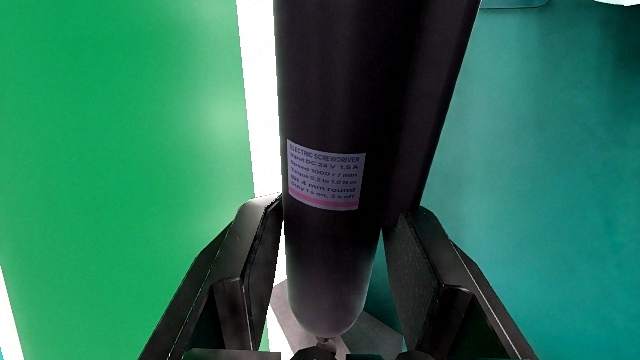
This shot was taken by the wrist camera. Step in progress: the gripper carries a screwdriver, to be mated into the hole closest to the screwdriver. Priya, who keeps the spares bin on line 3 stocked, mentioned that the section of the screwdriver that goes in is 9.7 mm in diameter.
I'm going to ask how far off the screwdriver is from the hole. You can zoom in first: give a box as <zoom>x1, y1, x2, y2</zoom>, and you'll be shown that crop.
<zoom>270, 260, 370, 360</zoom>
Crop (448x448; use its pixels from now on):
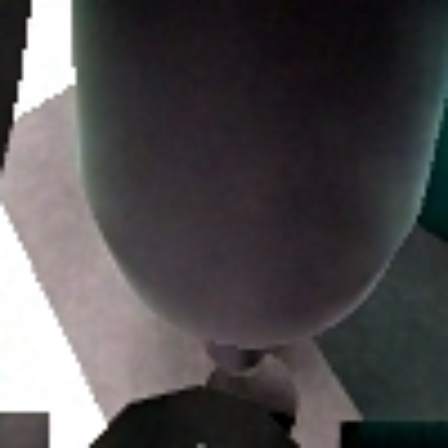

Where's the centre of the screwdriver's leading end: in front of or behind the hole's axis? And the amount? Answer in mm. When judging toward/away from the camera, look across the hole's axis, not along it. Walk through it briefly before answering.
Leading end at (236, 333), hole at (250, 401)
Gap along the axis ≈ 1.3 mm
Pushed straight in, it lands at (238, 338)
Its miss has a component of 62.8 px away from the viewer
Scale that way ≈ 9.42 px/mm
Offset = 62.8 / 9.42 = 6.7 mm
Final answer: 6.7 mm behind

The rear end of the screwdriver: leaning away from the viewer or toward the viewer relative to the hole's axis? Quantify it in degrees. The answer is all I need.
1 degree away

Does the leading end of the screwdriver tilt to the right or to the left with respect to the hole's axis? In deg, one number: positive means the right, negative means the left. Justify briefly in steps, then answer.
Leading end at (236, 333)
50 mm back along its center line: (260, 50)
If it were straight, that would be at (161, 91)
The difference has a component of 108.1 px to the right
At about 11.19 px/mm, that's 108.1 / 11.19 = 9.7 mm
Its rear end leans asin(9.7 / 50) = 11° that way, so its leading end points to the left
Final answer: -11
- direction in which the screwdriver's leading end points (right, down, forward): [-0.04, 0.83, 0.56]
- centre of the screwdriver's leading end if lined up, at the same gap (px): (248, 396)
